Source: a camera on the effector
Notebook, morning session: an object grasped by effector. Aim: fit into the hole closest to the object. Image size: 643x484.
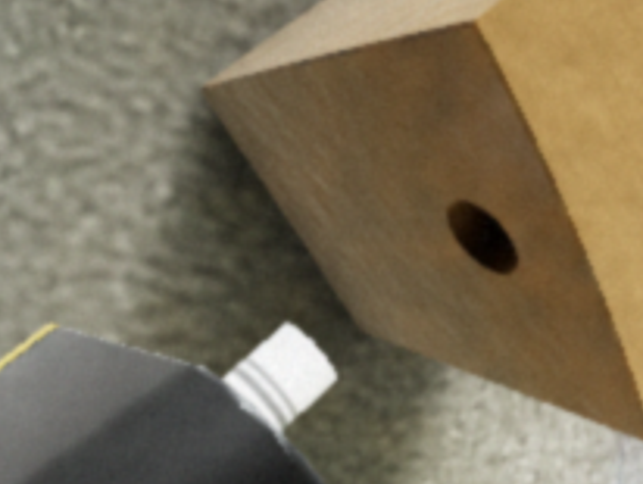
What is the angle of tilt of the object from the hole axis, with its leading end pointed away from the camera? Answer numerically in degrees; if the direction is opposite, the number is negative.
0

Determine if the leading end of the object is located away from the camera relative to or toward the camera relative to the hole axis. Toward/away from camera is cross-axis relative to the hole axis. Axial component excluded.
away

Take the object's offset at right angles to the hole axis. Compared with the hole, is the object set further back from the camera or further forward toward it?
Further back
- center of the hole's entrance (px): [481, 238]
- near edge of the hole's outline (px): [498, 222]
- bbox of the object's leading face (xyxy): [284, 323, 336, 381]
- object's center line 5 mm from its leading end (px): [284, 376]
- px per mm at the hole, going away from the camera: 3.2
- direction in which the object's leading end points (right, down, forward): [0.75, -0.63, 0.19]
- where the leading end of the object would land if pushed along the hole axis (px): [447, 225]
